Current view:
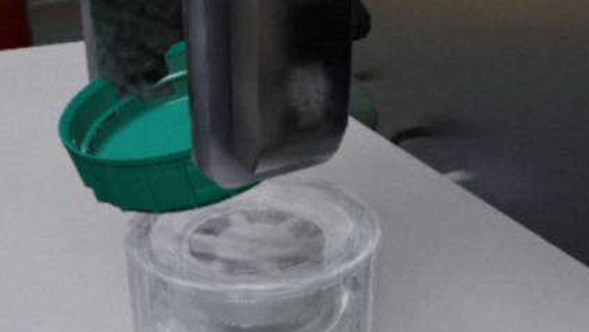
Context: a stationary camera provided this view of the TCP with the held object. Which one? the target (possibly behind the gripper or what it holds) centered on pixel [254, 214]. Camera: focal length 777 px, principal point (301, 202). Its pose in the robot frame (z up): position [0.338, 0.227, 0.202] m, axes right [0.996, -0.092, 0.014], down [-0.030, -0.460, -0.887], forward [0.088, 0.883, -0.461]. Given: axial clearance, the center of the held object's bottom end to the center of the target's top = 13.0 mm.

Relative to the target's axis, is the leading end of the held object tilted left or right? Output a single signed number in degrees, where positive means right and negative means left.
13
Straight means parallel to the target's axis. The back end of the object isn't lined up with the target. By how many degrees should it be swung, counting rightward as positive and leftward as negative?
+13°
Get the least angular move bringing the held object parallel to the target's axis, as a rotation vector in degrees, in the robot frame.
[-7, 13, 0]
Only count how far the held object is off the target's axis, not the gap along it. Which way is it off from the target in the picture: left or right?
Left
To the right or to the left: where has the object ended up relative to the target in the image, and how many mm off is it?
To the left, 9.4 mm
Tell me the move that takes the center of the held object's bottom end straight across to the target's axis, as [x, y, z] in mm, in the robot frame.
[9.4, 0.0, 0.0]
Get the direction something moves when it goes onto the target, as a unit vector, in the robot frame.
[0.00, 0.00, -1.00]
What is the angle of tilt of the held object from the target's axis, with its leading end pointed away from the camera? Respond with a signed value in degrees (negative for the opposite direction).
7
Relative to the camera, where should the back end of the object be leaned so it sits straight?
Away from the camera
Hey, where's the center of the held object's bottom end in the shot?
(198, 149)
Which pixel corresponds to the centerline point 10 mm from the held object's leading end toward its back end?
(182, 99)
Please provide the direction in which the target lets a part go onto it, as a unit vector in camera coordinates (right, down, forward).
[-0.01, 0.89, 0.46]
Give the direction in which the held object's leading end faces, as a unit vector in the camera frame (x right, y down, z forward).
[0.20, 0.79, 0.58]
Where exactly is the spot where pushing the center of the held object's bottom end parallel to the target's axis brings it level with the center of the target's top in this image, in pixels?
(202, 215)
